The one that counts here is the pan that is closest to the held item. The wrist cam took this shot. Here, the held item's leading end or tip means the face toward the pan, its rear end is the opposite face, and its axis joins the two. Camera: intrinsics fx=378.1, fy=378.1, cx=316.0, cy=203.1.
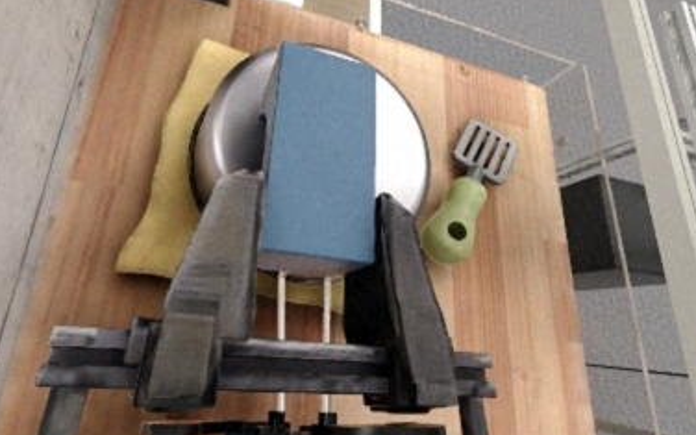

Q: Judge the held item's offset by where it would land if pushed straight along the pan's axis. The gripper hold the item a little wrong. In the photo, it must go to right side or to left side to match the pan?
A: Right side
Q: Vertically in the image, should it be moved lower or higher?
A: Higher
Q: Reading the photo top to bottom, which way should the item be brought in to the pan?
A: Toward the top
